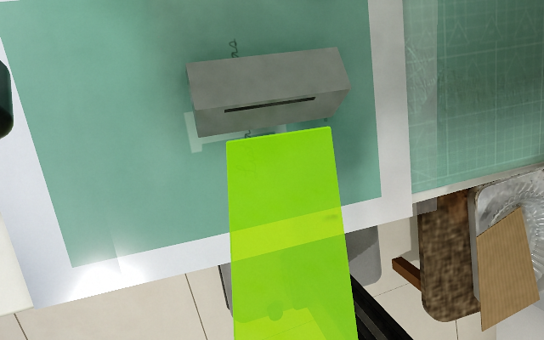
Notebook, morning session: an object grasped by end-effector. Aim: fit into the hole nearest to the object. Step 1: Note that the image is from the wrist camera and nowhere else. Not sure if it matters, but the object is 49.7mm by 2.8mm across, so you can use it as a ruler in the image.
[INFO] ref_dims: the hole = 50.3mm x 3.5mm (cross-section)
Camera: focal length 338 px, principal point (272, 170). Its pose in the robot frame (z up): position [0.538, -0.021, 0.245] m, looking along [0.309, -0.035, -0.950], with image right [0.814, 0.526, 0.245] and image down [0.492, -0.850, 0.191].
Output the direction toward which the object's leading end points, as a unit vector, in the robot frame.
[-0.45, 0.77, -0.45]
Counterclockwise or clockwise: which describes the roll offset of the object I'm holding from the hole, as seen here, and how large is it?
Counterclockwise, 21°.
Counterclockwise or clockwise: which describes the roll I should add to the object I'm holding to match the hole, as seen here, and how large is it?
Clockwise, 21°.
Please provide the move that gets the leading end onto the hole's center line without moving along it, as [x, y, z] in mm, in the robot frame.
[8.8, -2.2, -12.5]
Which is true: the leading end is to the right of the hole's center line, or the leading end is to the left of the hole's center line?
left
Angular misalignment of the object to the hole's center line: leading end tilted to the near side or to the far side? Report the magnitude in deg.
near side, 1°
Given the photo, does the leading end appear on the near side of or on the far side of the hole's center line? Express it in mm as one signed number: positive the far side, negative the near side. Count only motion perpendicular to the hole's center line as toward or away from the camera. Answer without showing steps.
-15.4
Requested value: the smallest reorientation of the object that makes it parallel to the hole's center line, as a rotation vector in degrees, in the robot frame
[-6, 1, 8]
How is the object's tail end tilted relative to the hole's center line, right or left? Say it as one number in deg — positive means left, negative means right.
10
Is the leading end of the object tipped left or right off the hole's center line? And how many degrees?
right, 10°
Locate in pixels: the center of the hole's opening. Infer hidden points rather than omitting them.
(271, 104)
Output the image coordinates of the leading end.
(277, 134)
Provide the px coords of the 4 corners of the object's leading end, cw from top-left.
(226, 140), (329, 125), (329, 128), (228, 142)
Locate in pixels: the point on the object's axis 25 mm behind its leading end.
(281, 186)
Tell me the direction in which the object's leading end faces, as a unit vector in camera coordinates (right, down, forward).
[-0.07, -0.96, 0.26]
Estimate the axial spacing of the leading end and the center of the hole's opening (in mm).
23.8 mm
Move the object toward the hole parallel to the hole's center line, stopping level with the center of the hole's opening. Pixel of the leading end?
(265, 90)
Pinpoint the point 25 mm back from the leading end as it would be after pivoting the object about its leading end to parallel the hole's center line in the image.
(290, 184)
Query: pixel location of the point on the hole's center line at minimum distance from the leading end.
(282, 145)
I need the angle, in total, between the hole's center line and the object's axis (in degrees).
10°
